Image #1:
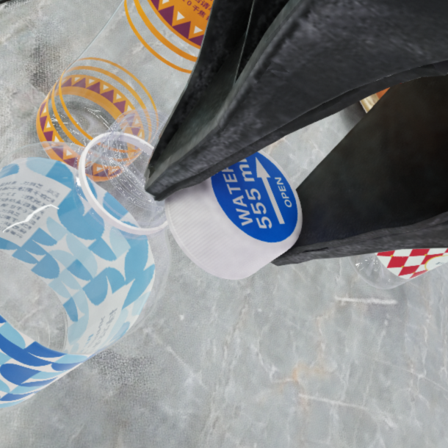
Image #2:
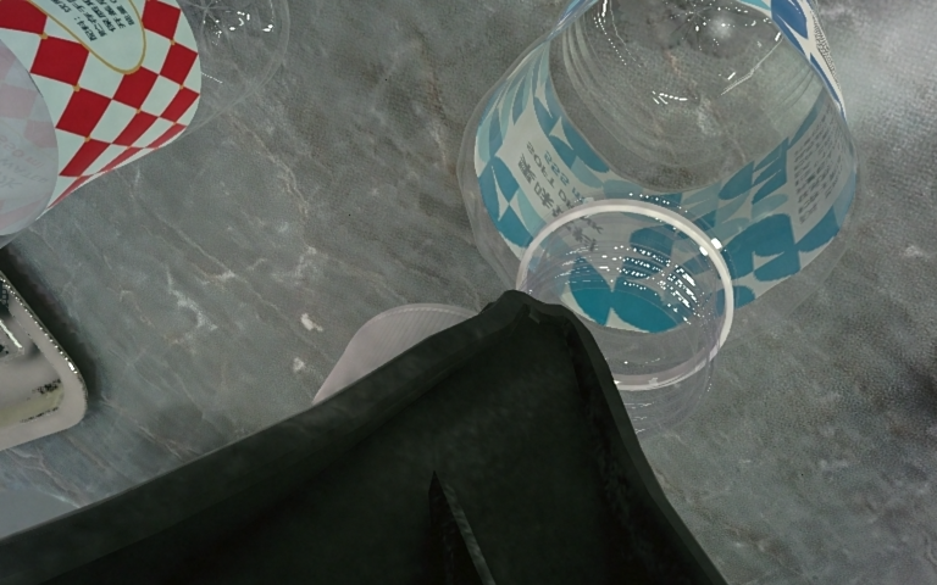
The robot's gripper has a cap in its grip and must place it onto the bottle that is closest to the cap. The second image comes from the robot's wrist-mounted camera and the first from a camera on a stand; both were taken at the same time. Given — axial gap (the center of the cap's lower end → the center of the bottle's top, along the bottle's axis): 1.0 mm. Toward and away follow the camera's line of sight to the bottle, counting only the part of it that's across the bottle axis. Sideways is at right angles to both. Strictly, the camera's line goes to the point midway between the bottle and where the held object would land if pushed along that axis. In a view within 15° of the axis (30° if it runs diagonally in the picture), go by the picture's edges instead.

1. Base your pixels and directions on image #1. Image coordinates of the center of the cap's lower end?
(217, 222)

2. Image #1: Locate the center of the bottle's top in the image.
(162, 152)

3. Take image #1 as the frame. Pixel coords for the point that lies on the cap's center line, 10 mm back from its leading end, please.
(242, 202)

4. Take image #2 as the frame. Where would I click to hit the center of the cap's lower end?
(447, 399)

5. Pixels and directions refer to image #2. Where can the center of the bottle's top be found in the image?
(601, 363)

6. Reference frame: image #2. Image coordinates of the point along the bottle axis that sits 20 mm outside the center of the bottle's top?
(571, 472)

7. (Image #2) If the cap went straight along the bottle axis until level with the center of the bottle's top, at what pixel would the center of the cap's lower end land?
(450, 395)

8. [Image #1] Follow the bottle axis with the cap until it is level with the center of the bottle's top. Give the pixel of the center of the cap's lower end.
(215, 223)

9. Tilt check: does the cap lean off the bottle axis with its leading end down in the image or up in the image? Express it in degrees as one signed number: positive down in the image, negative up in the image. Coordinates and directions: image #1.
0
